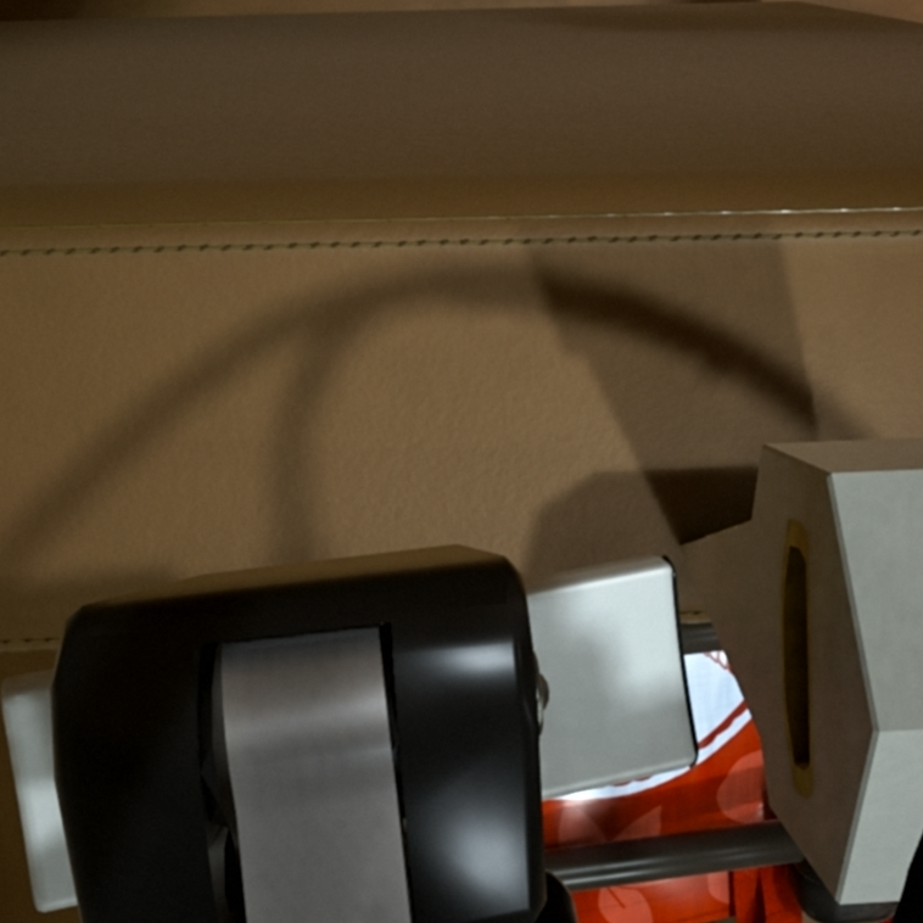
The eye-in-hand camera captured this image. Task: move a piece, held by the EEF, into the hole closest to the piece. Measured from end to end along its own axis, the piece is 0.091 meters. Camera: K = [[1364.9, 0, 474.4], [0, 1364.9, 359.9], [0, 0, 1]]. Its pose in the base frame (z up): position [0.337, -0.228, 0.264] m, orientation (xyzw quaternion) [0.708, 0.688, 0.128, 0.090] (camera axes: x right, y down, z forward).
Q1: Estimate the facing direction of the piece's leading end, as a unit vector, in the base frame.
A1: [-0.07, 0.98, -0.18]
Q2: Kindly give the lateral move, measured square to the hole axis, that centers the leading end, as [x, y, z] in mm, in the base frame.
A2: [11.3, 0.0, -18.1]
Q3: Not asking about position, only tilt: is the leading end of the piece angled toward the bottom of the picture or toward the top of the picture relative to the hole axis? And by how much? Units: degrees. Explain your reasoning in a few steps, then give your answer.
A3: Leading end at [679, 658]
50 mm back along its center line: [330, 731]
If it were straight, that would be at [325, 675]
The difference has a component of 55.5 px toward the bottom of the picture
At about 7.52 px/mm, that's 55.5 / 7.52 = 7.4 mm
Its rear end leans asin(7.4 / 50) = 9° that way, so its leading end points toward the top of the picture
Answer: Up, 9°
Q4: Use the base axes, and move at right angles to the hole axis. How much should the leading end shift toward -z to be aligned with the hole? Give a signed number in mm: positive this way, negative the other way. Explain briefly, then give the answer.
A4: Move toward the bottom of the picture ≈ 0.5 mm, along [0.86, 0.00, 0.51]
Move further from the camera ≈ 21.3 mm, along [0.51, 0.00, -0.86]
z: 0.5 × 0.51 + 21.3 × -0.86 = -18.1 mm
Answer: +18.1
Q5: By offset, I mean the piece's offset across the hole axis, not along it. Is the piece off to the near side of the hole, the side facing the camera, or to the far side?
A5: near
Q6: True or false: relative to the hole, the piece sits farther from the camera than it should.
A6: False
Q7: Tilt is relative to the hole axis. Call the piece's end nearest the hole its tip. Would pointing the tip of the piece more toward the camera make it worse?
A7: No
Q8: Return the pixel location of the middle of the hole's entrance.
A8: [795, 656]
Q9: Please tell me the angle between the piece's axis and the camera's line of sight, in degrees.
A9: 73°
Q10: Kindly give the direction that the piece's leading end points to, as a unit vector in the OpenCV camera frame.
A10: [0.97, -0.15, 0.20]
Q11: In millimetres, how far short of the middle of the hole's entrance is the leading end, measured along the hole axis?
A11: 22.4 mm
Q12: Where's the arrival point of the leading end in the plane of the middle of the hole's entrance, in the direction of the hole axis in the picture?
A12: [835, 651]
